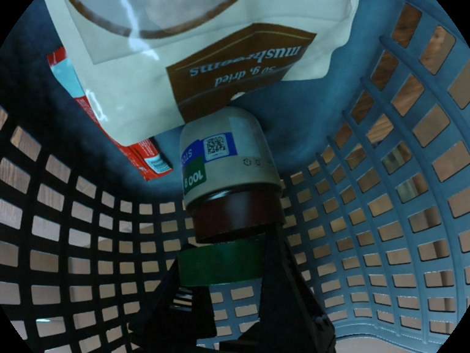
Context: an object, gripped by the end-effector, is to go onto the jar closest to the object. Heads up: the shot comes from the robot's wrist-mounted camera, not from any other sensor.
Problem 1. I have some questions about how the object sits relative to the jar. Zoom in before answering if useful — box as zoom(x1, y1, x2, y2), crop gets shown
zoom(150, 160, 340, 350)
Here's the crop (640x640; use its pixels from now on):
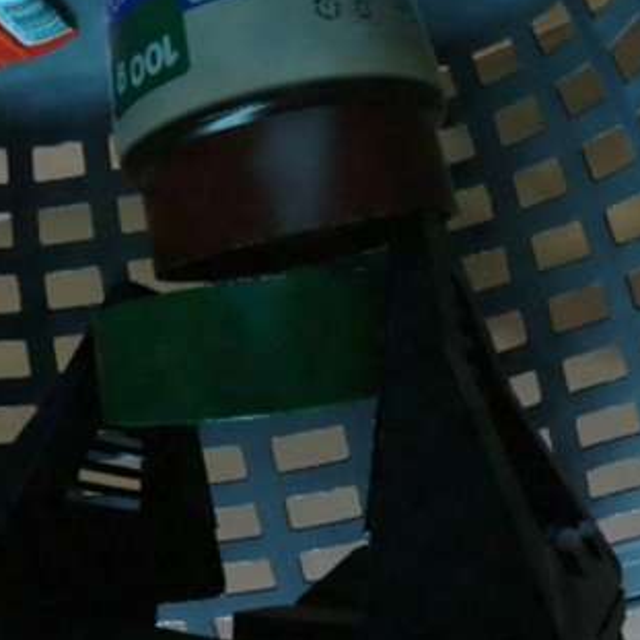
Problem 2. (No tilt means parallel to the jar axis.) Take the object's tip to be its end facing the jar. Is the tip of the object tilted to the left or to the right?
The tip is tilted to the right.
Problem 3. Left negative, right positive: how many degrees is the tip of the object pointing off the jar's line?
4°
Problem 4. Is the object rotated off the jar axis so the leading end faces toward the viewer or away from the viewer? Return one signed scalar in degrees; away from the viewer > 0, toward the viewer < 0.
6
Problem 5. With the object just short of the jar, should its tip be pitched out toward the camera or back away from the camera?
Out toward the camera
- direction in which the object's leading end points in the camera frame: [-0.14, -0.85, 0.51]
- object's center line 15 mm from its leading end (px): x=274, y=381
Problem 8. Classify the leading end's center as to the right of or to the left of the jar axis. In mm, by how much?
10.8 mm left
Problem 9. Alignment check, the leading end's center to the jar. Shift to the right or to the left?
right
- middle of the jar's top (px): x=309, y=252
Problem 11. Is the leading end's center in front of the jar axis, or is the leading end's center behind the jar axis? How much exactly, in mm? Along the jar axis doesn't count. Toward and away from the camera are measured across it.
Can't tell exactly from this view: probably between 4.0 mm behind and 18.0 mm behind. I'd look again from closer, or from another side.
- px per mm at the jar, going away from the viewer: 0.6
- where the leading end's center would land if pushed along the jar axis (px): x=256, y=267
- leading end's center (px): x=264, y=308
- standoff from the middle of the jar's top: 8.5 mm
